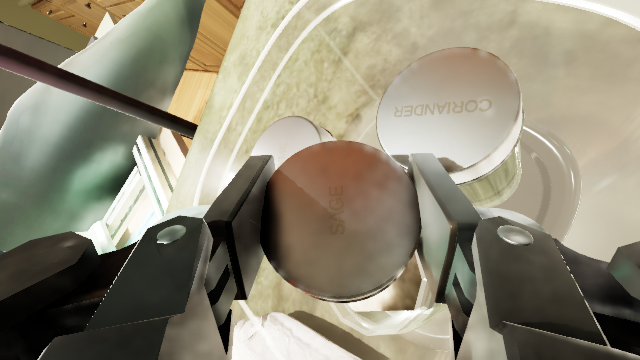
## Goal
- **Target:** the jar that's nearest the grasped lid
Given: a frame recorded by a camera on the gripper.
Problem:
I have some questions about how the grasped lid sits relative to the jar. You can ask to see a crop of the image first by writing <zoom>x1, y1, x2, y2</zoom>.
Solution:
<zoom>200, 40, 510, 350</zoom>
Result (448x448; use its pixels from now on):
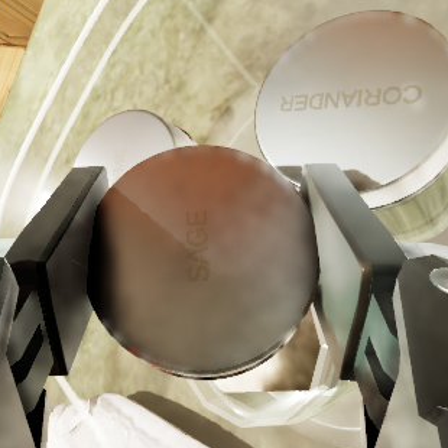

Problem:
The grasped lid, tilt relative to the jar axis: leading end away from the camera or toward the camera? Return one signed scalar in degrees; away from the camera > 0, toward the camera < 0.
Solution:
26.2

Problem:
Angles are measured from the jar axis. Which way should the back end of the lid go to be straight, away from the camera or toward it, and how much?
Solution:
Away from the camera, 26.2 degrees.

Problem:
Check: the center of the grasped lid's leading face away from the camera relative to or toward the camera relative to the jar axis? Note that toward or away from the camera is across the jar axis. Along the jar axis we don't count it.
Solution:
Away

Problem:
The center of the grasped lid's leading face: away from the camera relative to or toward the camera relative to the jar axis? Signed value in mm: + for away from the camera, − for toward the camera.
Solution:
3

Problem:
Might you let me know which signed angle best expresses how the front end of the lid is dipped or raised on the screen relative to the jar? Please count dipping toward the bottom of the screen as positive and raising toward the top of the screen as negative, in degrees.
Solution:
+10.3°

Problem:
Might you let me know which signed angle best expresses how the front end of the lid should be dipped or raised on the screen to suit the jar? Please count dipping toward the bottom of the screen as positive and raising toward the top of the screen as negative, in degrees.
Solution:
-10.3°

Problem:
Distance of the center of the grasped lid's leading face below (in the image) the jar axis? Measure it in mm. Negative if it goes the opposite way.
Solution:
-15

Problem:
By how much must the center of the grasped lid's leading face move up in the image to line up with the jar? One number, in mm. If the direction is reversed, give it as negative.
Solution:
-15
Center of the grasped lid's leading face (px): (202, 266)
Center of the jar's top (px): (242, 337)
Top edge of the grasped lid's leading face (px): (207, 172)
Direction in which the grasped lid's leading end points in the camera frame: [0.13, 0.40, 0.91]
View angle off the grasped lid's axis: 15.5 deg
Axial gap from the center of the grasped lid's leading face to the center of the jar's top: 15 mm
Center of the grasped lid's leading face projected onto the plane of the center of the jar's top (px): (234, 272)
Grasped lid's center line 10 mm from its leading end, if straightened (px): (176, 261)
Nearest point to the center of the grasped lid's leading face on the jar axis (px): (209, 339)
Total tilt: 28.0 deg
